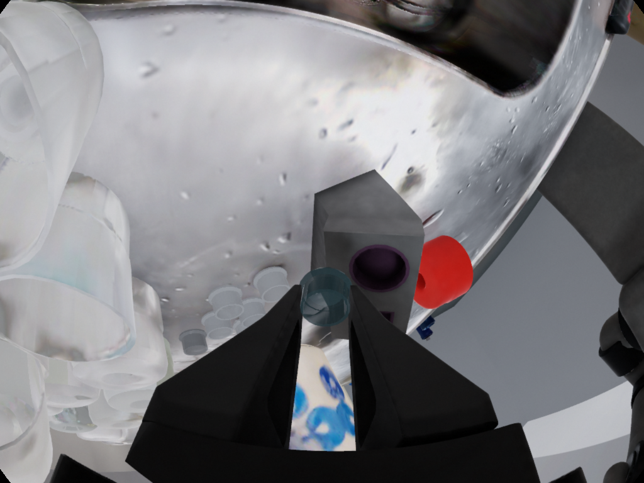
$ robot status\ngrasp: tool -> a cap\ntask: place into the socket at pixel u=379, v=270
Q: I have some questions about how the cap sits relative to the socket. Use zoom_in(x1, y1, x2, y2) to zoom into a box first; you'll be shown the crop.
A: zoom_in(230, 140, 460, 370)
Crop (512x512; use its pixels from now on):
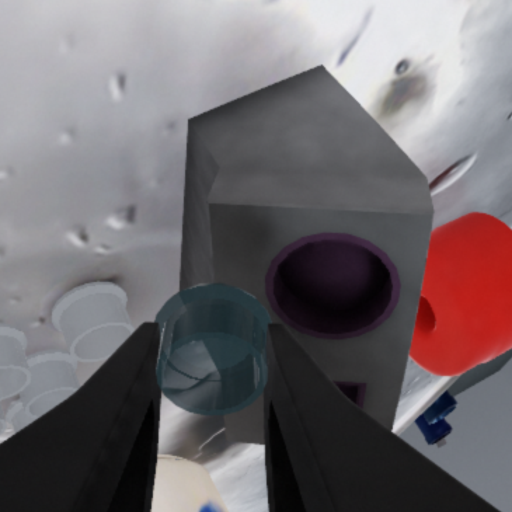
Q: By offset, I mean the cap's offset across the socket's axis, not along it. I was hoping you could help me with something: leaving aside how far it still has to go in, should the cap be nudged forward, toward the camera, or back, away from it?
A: forward
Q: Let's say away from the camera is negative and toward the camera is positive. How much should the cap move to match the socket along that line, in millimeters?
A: +4.9 mm
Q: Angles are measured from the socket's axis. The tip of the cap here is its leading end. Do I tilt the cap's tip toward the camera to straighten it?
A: Yes.
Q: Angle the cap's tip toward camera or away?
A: toward
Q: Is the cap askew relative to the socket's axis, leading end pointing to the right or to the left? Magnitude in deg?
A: Left, 10°
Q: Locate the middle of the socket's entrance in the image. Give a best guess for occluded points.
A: (332, 289)
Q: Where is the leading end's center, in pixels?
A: (213, 331)
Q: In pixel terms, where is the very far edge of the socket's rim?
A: (321, 333)
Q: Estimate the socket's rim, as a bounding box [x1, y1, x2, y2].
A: [273, 239, 392, 333]
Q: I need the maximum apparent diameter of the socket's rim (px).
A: 120 px
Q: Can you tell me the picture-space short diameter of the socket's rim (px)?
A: 94 px
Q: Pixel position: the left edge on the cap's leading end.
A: (152, 325)
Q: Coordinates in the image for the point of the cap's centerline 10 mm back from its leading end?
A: (212, 365)
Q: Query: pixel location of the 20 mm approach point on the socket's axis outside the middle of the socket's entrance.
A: (326, 361)
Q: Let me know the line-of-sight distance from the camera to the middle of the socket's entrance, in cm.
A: 12.2 cm
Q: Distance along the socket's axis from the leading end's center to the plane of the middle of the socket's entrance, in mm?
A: 12.8 mm
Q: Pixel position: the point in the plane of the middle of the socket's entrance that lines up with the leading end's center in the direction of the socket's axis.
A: (225, 289)
